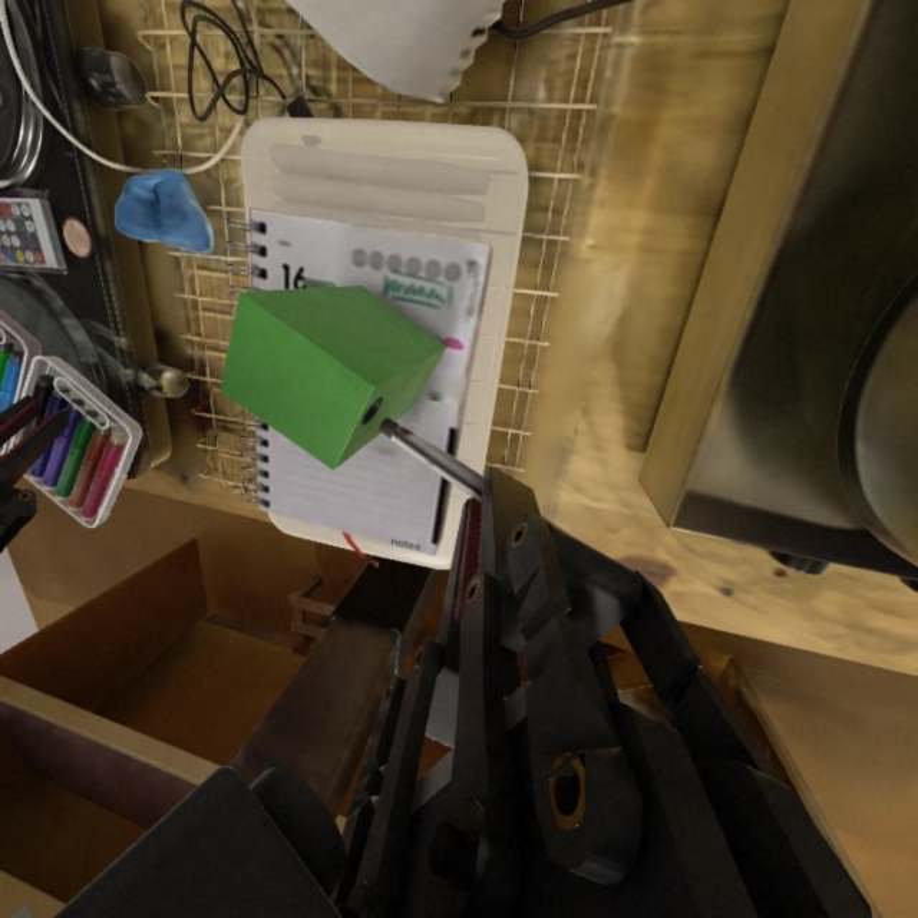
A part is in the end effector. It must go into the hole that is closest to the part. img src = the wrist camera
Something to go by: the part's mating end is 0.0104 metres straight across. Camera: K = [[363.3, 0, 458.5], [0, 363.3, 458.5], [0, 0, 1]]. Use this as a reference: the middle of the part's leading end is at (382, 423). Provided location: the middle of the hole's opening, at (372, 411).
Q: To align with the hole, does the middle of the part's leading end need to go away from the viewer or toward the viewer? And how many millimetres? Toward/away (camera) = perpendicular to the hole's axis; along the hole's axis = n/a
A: Hard to tell from this view: somewhere between 12.0 mm toward and 1.0 mm toward. A closer look or another angle would help.
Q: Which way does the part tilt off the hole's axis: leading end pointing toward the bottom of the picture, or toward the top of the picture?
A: down
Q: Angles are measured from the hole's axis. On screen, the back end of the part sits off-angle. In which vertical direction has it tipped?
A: Up
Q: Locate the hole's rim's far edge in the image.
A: (375, 413)
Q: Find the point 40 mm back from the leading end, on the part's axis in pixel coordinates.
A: (456, 472)
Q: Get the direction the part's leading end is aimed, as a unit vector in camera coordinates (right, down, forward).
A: [-0.83, -0.55, 0.00]
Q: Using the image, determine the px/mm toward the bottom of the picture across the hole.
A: 2.3
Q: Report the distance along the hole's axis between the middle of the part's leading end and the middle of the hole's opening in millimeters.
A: 5.5 mm
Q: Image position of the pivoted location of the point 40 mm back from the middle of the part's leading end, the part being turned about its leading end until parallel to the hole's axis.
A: (455, 474)
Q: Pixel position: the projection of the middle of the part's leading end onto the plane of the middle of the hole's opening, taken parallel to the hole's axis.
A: (372, 416)
